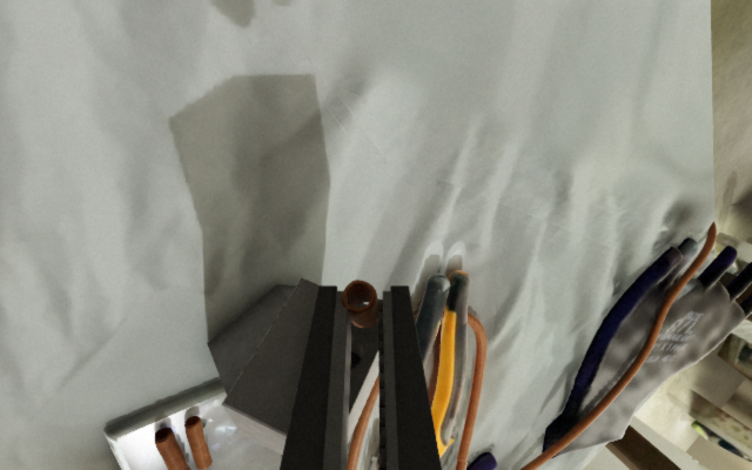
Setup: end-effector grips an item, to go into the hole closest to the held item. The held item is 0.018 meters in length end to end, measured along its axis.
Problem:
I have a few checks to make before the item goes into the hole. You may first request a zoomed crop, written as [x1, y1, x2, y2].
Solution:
[230, 270, 410, 450]
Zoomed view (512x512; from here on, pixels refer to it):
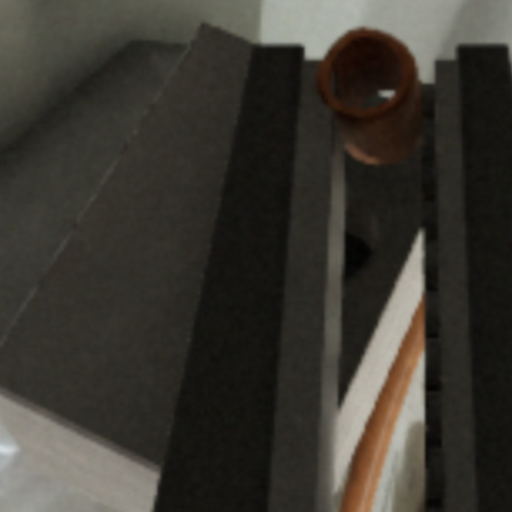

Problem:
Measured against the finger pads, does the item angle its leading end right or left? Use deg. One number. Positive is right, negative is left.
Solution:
5

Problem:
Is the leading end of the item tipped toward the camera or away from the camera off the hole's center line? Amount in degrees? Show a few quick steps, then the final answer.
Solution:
Leading end at (387, 123)
10 mm back along its center line: (376, 96)
If it were straight, that would be at (392, 72)
The difference has a component of 22.7 px toward the camera
At about 9.77 px/mm, that's 22.7 / 9.77 = 2.3 mm
Its rear end leans asin(2.3 / 10) = 13° that way, so its leading end points away from the camera
Answer: away, 13°

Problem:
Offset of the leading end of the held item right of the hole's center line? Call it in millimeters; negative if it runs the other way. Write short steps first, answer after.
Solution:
Leading end at (387, 123), hole at (327, 237)
Gap along the axis ≈ 22.6 mm
Pushed straight in, it lands at (378, 218)
Its miss has a component of 50.0 px right
Scale that way ≈ 9.07 px/mm
Offset = 50.0 / 9.07 = 5.5 mm
Answer: 5.5

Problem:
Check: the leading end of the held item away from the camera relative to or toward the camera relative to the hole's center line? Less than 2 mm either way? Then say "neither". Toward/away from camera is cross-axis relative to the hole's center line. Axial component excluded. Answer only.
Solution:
away
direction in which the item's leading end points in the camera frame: [0.08, 0.41, 0.91]
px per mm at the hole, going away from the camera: 8.7
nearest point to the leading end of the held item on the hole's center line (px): (328, 144)
